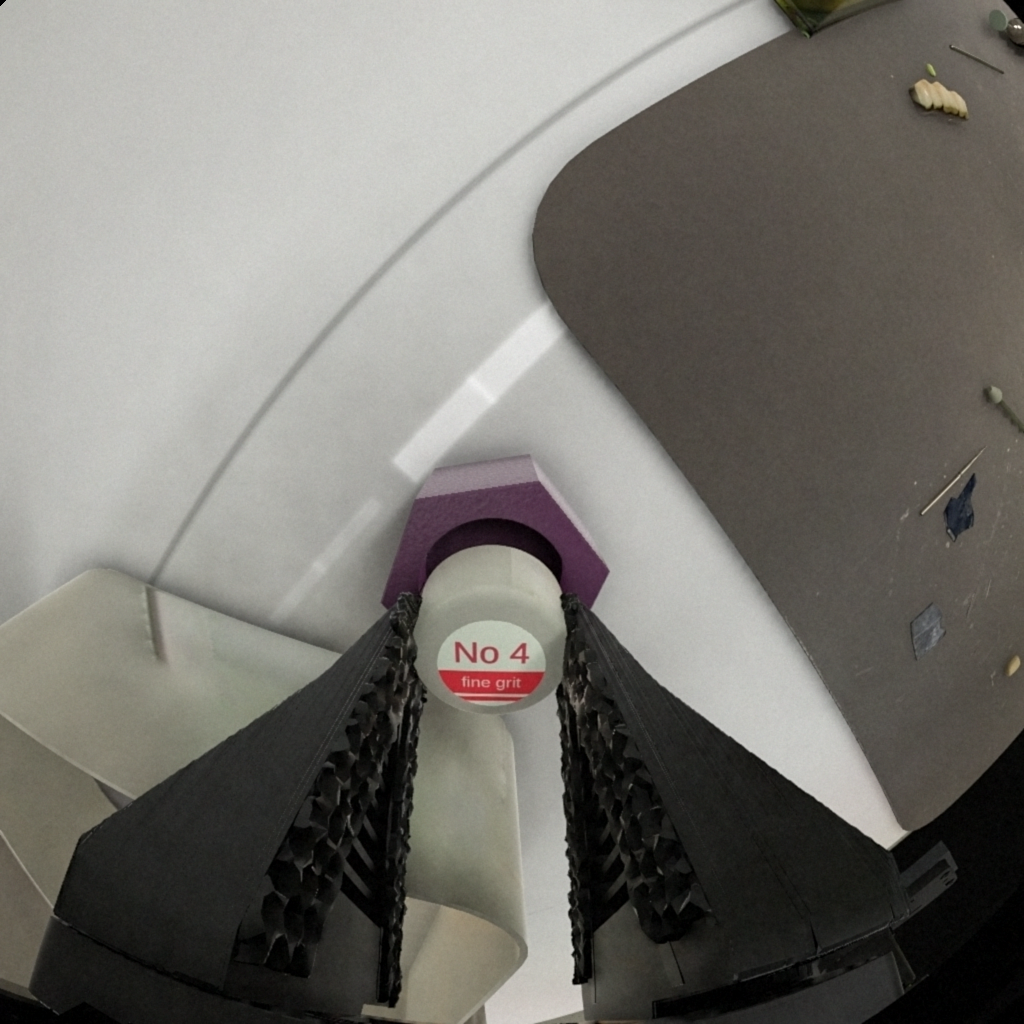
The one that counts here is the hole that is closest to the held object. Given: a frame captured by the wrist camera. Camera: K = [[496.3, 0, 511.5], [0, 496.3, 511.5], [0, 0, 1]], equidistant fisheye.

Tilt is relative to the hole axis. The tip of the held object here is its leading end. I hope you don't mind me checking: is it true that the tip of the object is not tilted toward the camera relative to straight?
No
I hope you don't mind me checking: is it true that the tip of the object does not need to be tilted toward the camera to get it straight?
Yes
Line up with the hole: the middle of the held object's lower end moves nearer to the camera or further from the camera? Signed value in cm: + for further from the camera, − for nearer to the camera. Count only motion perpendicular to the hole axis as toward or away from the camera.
-0.3
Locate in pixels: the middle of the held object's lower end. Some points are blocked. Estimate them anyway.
(492, 609)
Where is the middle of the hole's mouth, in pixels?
(493, 589)
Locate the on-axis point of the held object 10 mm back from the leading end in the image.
(491, 635)
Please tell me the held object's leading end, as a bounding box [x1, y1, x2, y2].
[421, 544, 562, 665]
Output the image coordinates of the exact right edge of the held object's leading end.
(563, 611)
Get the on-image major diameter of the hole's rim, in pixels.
149 px
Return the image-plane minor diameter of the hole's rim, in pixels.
134 px
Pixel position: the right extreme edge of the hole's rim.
(568, 591)
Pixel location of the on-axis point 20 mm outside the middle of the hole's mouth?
(492, 637)
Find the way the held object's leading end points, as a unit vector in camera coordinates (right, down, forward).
[-0.02, -0.34, 0.94]
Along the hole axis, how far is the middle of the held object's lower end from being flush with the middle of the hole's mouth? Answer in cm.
0.3 cm
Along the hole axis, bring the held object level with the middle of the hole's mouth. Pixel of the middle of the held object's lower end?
(492, 604)
